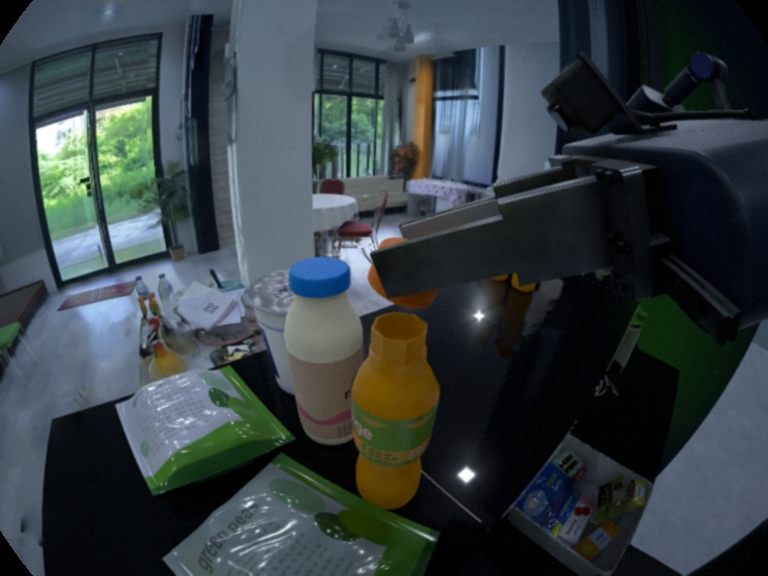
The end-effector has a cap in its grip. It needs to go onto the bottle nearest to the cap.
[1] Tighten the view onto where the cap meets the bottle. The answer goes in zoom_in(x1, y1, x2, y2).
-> zoom_in(330, 250, 460, 380)
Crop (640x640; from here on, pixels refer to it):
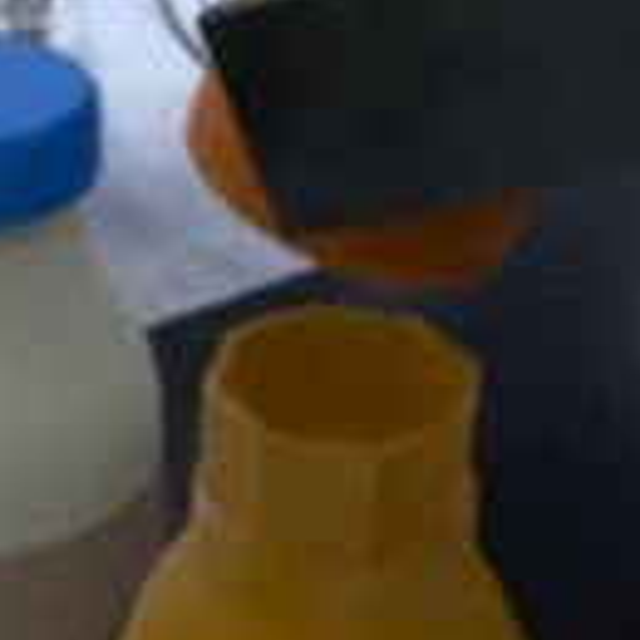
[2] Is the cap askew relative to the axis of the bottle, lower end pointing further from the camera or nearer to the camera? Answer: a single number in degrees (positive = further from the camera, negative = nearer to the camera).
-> +5
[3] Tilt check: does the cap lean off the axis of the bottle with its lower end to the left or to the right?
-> Left
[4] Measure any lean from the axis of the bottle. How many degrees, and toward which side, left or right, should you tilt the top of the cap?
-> 19 degrees, left
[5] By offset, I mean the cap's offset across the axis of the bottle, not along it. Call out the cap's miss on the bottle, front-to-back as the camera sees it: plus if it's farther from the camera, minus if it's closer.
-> +6.9 mm
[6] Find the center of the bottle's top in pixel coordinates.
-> (343, 374)
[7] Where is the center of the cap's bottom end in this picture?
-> (346, 182)
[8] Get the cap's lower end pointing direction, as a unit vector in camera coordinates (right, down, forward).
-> [-0.34, 0.80, 0.50]
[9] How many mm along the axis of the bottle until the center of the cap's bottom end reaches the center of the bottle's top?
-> 16.9 mm
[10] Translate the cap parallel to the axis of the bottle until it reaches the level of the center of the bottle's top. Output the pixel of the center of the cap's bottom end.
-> (337, 336)
